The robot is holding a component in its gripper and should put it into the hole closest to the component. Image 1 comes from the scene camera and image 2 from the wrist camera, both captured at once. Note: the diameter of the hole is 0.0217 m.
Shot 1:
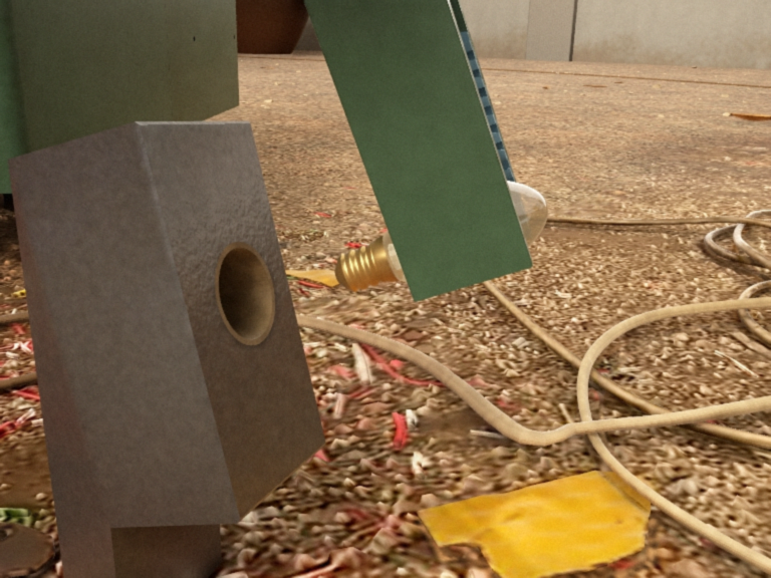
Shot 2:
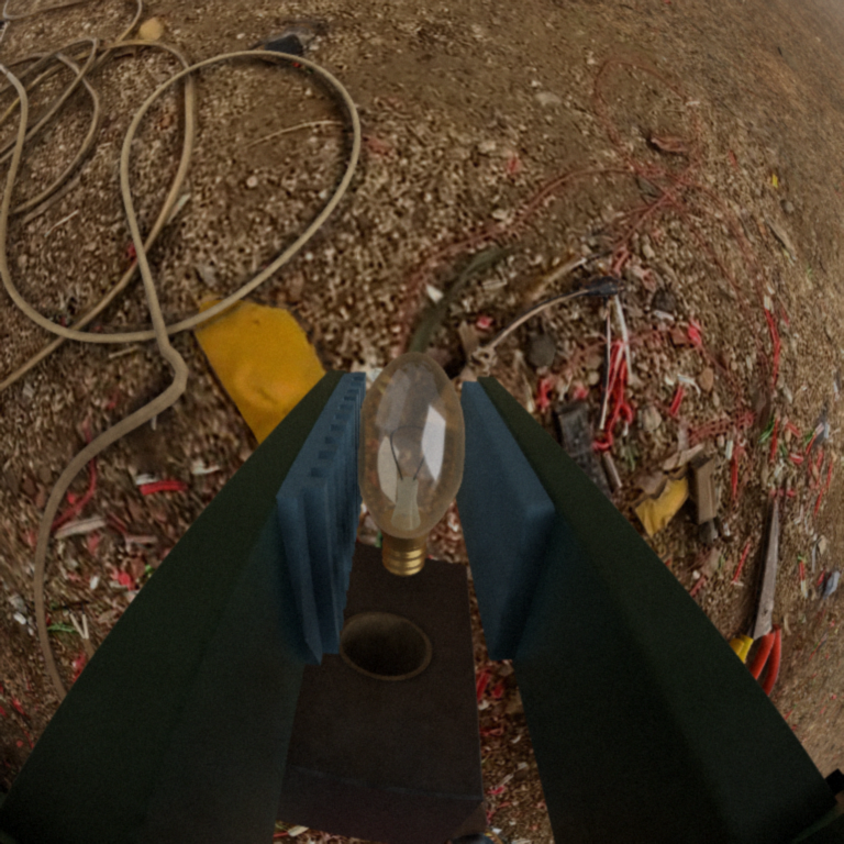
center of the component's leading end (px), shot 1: (337, 276)
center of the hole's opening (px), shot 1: (246, 293)
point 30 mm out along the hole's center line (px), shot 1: (362, 273)
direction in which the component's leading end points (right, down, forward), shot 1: [-0.91, 0.31, 0.27]
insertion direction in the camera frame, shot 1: [-0.91, 0.15, 0.39]
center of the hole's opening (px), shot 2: (384, 643)
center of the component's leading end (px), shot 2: (402, 570)
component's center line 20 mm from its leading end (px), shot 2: (407, 494)
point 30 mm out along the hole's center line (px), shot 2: (409, 547)
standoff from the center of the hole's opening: 24.0 mm
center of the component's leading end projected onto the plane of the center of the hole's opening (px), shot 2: (383, 644)
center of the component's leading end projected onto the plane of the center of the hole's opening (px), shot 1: (246, 292)
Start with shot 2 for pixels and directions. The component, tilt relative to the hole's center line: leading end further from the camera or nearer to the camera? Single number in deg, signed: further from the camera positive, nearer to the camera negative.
+8
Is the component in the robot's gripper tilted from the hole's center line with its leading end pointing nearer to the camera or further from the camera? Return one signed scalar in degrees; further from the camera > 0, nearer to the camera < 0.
+8
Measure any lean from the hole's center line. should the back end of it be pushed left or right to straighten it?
right
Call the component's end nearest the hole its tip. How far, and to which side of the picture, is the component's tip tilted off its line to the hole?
8° to the right
